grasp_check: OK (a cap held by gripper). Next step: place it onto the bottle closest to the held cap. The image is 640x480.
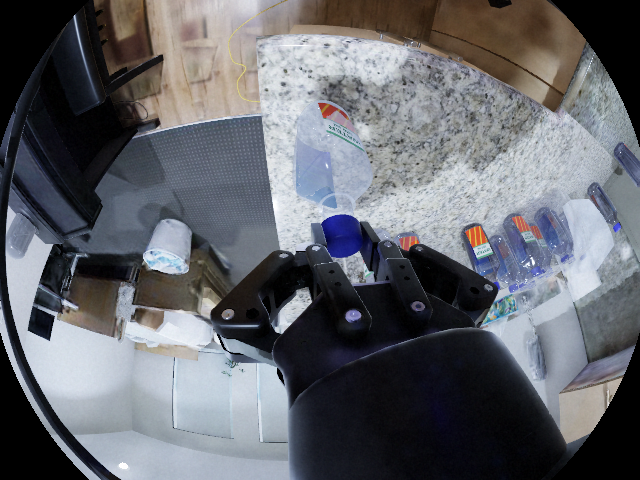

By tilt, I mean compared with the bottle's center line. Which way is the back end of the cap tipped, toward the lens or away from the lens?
Toward the lens
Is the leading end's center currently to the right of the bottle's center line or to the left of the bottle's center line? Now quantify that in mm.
0 mm
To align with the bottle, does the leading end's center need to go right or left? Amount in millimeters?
0 mm
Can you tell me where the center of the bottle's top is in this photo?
[338, 220]
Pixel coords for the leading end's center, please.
[339, 228]
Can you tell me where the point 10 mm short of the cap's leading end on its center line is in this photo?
[341, 238]
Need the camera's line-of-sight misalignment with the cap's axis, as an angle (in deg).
51
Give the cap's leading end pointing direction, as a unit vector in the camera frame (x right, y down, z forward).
[-0.08, -0.79, 0.60]
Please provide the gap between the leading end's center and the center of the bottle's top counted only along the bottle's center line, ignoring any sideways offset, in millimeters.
8
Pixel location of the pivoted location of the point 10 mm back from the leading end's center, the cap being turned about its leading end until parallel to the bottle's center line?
[341, 239]
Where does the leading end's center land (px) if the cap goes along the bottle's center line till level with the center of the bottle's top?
[338, 219]
